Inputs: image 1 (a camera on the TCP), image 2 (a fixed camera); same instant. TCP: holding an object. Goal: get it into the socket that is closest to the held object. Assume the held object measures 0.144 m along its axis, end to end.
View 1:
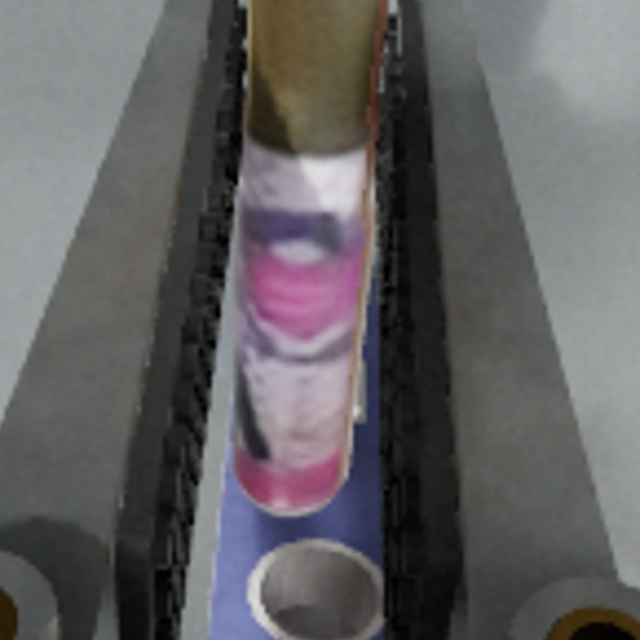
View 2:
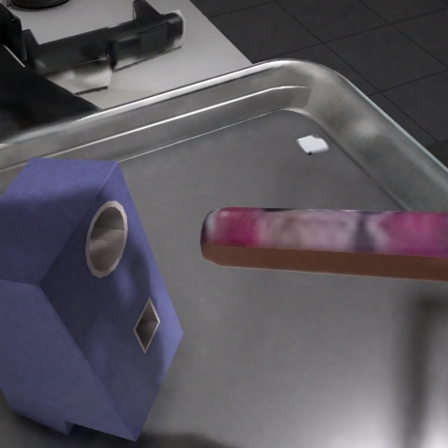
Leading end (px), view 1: [289, 482]
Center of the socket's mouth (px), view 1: [319, 594]

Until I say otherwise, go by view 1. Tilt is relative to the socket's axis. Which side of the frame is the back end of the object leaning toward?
Left

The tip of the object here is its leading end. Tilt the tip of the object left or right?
Left
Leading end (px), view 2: [207, 235]
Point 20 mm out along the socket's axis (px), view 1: [334, 524]

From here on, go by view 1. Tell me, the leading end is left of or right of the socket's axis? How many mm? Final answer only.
8 mm left
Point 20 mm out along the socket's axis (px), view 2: [175, 246]

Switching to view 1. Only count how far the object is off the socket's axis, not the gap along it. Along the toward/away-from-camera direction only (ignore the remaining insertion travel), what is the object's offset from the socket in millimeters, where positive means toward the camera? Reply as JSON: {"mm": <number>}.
{"mm": -2}

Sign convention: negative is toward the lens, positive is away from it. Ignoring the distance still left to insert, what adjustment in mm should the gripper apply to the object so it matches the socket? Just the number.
-2
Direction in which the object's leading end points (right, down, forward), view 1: [-0.06, 0.73, 0.68]

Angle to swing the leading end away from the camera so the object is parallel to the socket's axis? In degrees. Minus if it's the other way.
-1

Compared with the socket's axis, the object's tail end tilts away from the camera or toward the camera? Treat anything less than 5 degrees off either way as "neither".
neither
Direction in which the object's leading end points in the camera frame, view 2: [-0.91, -0.07, 0.41]
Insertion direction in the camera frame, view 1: [-0.11, 0.73, 0.67]
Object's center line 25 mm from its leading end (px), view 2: [306, 240]
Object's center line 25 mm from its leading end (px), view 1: [295, 376]
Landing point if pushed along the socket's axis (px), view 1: [273, 575]
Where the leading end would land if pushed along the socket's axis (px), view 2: [121, 226]
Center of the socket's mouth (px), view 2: [107, 239]
